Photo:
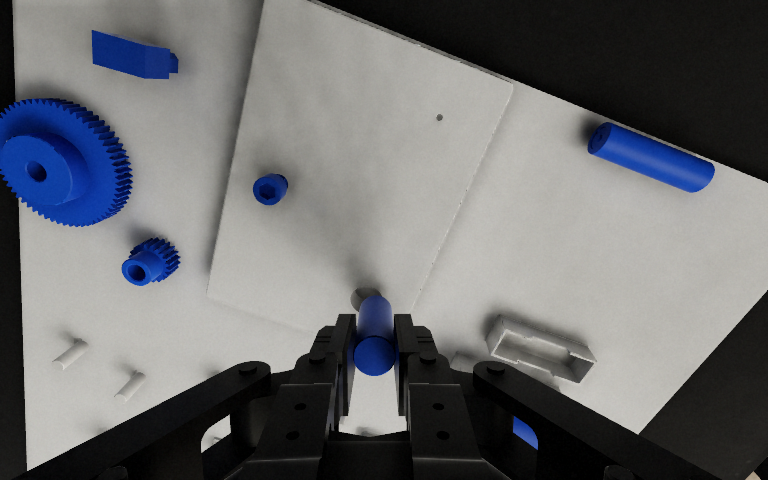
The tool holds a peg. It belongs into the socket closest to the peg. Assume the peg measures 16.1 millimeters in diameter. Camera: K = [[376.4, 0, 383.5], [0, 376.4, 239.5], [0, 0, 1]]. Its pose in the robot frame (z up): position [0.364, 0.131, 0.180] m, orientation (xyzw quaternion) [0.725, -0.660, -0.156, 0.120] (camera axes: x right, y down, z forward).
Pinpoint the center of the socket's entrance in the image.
(366, 300)
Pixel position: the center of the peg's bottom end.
(375, 310)
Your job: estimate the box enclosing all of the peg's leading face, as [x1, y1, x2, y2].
[359, 295, 391, 326]
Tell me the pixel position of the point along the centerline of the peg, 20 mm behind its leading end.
(375, 326)
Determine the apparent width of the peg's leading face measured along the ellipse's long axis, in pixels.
32 px
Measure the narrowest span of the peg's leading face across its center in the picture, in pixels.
31 px
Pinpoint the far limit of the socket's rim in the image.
(364, 313)
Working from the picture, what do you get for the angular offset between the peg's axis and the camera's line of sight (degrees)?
20°
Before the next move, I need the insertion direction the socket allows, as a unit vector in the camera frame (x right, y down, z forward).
[0.07, -0.38, 0.92]
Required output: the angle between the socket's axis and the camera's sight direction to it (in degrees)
32°
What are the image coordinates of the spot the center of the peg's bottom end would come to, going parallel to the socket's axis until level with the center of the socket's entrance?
(377, 301)
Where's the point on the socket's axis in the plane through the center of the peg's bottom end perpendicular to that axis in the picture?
(364, 309)
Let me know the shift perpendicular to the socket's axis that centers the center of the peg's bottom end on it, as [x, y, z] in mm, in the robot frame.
[0.0, 5.6, 0.0]
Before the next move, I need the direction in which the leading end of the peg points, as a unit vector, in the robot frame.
[-0.23, 0.06, -0.97]
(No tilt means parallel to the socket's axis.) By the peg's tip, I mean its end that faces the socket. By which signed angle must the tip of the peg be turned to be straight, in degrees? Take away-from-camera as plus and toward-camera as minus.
-14°
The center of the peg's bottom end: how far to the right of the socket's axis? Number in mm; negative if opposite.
+5.5
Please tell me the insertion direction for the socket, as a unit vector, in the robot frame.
[0.00, 0.00, -1.00]
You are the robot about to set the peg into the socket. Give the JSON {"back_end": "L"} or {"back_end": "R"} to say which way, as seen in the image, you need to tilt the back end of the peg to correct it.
{"back_end": "L"}
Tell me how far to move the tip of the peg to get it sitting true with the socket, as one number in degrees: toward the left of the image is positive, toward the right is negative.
-2°
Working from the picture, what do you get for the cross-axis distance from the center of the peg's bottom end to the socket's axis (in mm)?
5.6 mm
